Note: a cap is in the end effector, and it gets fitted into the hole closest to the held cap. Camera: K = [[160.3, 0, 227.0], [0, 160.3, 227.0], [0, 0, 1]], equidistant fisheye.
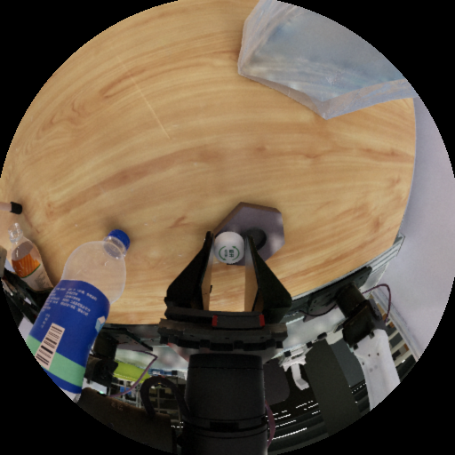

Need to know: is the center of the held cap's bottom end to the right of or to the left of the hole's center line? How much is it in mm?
25 mm left

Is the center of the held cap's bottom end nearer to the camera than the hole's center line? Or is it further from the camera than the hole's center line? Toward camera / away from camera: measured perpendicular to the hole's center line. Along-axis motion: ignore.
nearer

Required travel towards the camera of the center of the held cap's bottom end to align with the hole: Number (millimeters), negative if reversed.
-11

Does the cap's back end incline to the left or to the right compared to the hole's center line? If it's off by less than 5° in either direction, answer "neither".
left

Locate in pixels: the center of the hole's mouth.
[253, 240]

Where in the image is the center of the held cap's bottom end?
[229, 243]

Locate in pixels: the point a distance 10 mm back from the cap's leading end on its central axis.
[229, 249]

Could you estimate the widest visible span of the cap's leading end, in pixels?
29

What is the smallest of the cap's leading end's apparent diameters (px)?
23

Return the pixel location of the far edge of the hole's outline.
[256, 251]

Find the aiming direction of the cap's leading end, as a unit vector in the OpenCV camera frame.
[0.02, -0.54, 0.84]

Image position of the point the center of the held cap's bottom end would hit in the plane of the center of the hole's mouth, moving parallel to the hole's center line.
[228, 241]

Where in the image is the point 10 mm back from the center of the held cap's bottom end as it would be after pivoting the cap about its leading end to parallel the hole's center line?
[230, 249]
